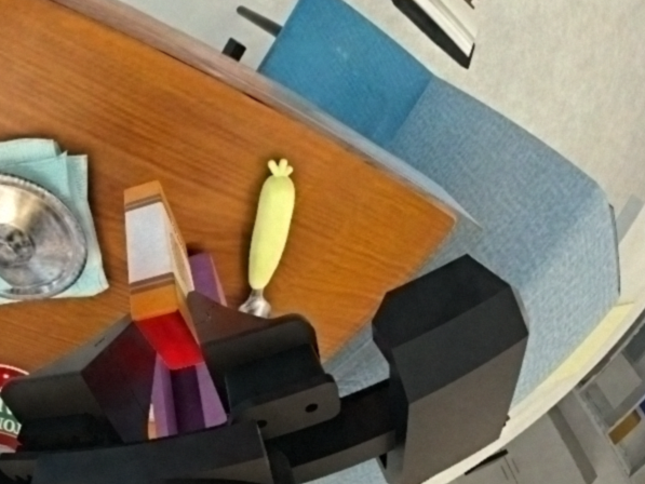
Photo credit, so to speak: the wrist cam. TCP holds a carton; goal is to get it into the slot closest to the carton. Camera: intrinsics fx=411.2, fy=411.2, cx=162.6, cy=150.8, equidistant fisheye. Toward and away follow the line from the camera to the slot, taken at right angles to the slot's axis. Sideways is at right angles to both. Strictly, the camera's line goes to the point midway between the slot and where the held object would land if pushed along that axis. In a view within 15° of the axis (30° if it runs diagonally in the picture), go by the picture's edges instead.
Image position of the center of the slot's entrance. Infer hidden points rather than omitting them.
(179, 376)

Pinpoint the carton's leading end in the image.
(178, 301)

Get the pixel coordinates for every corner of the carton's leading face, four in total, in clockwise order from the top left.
(155, 252), (185, 243), (209, 362), (170, 371)

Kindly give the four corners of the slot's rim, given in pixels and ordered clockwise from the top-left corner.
(155, 320), (187, 313), (207, 439), (169, 445)

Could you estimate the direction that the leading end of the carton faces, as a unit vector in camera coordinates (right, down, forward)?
[0.30, 0.77, 0.57]

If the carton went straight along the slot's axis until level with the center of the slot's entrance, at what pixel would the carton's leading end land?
(193, 328)

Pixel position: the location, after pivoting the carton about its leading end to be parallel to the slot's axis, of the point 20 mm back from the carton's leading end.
(167, 280)

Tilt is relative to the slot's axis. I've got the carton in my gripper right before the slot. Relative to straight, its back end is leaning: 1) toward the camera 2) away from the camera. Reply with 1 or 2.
2

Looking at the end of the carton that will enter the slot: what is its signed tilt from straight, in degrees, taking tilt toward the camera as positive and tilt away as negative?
3°

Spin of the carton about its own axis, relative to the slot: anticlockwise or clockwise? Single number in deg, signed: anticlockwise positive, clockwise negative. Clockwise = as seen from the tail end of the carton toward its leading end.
1

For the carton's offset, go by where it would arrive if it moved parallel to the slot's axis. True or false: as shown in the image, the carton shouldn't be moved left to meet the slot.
False

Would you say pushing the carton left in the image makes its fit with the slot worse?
No

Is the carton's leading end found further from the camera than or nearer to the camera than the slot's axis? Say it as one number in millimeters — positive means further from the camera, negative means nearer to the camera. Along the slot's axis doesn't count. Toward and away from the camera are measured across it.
20.2

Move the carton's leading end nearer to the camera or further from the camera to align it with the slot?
Nearer
